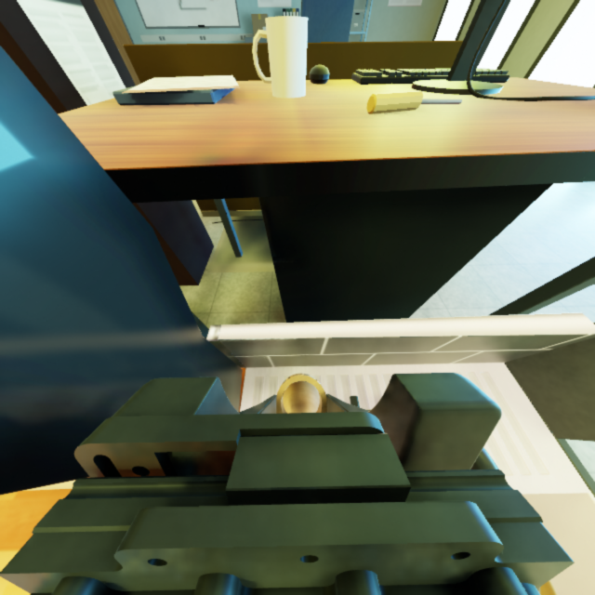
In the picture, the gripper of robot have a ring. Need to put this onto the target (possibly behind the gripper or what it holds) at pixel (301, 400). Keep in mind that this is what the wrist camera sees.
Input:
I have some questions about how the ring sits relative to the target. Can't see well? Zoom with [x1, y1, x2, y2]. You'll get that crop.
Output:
[260, 350, 360, 450]
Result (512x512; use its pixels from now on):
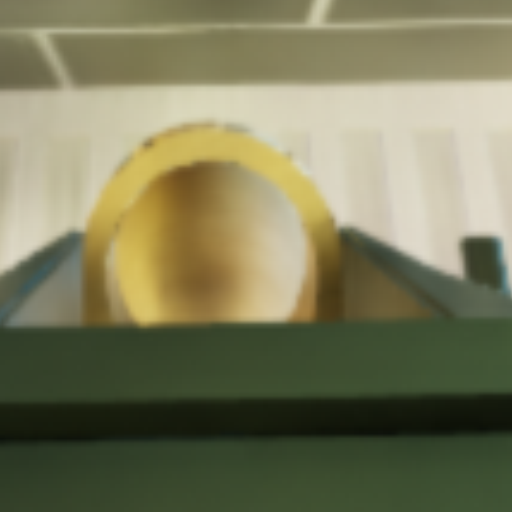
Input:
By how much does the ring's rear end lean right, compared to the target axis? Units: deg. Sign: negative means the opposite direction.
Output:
0
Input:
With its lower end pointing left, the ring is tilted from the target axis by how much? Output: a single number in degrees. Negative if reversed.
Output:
0
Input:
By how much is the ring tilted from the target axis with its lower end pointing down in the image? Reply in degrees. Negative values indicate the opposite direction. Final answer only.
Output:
-16
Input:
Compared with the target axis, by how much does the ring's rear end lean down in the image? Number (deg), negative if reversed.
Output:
16
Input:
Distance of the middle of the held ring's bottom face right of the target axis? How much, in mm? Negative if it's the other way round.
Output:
-0.3
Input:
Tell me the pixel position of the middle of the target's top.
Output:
(211, 257)
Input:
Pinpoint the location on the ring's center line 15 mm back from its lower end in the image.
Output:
(211, 274)
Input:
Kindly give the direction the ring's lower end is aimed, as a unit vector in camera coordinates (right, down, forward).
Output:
[0.01, 0.32, 0.95]
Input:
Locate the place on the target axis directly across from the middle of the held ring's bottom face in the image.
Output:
(212, 249)
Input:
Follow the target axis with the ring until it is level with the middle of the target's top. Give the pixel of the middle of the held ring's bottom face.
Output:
(209, 259)
